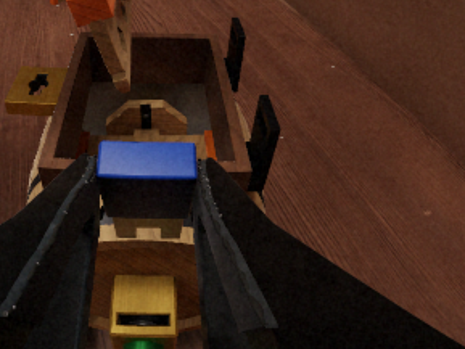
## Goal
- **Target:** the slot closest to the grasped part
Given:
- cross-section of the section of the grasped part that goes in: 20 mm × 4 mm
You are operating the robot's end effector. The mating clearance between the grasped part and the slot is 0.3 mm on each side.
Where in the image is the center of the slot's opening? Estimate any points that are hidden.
[143, 319]
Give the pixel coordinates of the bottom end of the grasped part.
[148, 236]
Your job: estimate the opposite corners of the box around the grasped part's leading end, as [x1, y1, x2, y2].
[118, 230, 178, 240]
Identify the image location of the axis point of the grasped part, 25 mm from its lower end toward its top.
[147, 205]
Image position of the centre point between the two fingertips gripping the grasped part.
[148, 178]
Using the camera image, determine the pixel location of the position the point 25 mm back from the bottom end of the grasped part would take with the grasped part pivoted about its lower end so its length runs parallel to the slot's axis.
[148, 189]
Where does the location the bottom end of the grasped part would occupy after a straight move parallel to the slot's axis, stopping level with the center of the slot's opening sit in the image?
[148, 299]
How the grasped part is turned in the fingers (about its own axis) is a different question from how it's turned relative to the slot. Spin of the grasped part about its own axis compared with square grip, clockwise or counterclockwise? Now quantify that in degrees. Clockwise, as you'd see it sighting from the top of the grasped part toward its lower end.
Counterclockwise, 1°
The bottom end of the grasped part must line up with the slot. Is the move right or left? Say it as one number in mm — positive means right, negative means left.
-2
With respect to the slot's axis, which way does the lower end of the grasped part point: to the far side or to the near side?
Far side
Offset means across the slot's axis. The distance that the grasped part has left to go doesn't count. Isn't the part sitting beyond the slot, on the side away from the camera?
Yes
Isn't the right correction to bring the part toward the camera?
Yes
